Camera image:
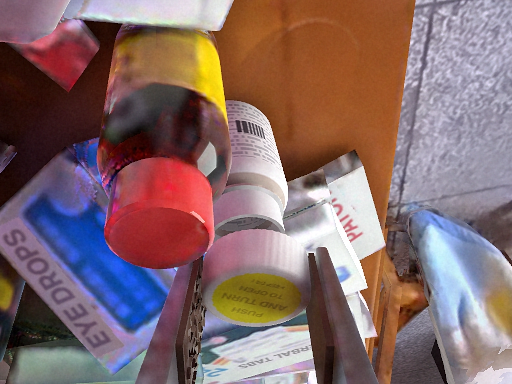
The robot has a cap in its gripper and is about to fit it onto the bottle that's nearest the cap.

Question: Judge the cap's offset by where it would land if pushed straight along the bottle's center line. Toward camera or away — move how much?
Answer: 2.2 mm away from the camera.

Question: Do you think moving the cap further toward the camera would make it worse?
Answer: Yes

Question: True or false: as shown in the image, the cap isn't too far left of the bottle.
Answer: True

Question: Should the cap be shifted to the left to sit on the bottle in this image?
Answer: Yes

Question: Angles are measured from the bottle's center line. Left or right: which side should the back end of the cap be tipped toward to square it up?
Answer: Right

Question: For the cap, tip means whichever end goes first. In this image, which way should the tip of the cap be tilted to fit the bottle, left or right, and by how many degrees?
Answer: Left, 7 degrees
